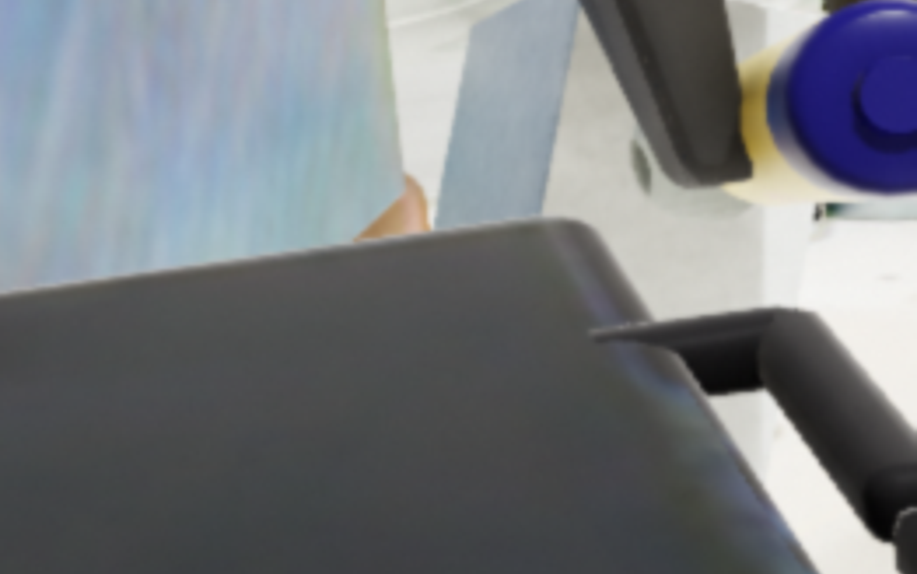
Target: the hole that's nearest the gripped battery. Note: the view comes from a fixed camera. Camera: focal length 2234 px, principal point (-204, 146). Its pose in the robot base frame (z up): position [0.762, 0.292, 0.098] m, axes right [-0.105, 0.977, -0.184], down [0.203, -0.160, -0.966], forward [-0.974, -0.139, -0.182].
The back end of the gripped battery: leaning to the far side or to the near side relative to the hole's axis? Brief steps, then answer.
If it were straight, the gripped battery would be seen about 23° from end-on
It's seen about 8° from end-on
Its back end leans 23 - 8 = 15° to the near side, so its leading end points to the far side
Answer: Near side
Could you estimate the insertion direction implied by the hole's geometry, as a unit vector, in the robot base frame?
[-0.95, -0.13, -0.28]
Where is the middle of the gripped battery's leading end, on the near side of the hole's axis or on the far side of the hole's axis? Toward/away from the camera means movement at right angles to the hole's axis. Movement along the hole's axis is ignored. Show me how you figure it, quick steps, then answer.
Leading end at (773, 131), hole at (702, 152)
Gap along the axis ≈ 19.9 mm
Pushed straight in, it lands at (661, 158)
Its miss has a component of 41.3 px to the near side
Scale that way ≈ 13.46 px/mm
Offset = 41.3 / 13.46 = 3.1 mm
Answer: Near side
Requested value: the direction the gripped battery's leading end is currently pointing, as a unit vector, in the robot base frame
[-0.96, 0.13, -0.26]
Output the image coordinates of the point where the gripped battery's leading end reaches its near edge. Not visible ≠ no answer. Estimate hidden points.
(695, 149)
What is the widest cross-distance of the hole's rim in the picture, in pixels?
146 px
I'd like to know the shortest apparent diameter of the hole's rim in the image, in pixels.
140 px
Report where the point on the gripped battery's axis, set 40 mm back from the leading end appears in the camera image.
(892, 98)
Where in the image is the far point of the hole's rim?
(772, 135)
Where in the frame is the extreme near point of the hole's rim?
(632, 169)
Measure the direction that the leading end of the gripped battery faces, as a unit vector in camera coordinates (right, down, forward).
[0.28, 0.03, 0.96]
